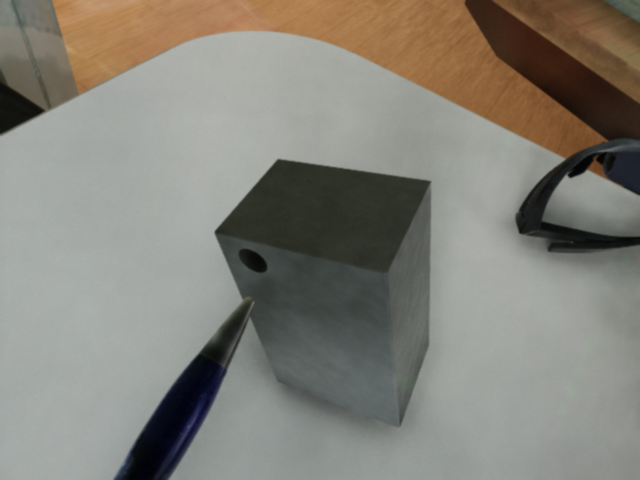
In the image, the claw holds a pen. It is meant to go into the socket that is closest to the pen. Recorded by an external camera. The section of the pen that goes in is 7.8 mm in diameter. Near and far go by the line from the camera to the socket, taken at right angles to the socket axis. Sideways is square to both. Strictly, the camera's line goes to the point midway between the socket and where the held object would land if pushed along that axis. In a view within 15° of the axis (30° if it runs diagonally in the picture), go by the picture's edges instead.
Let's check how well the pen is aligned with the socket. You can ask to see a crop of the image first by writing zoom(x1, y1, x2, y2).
zoom(180, 210, 390, 420)
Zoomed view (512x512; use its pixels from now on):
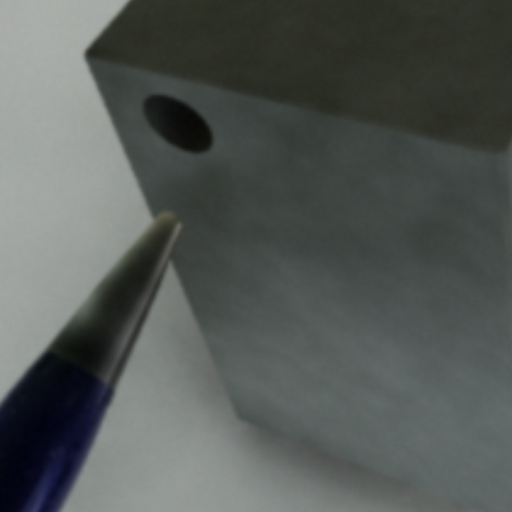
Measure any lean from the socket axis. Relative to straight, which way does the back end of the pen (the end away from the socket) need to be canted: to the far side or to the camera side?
Camera side
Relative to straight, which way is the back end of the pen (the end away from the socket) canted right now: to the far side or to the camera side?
Far side
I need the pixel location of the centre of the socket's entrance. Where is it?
(177, 124)
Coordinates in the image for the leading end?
(173, 216)
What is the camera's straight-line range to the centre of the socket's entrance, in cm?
13.0 cm
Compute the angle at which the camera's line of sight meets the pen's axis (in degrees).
76°
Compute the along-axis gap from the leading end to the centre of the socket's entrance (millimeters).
10.4 mm
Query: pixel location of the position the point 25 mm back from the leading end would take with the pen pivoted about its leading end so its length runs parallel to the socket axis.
(38, 409)
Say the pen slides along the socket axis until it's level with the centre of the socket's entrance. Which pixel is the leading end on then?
(220, 150)
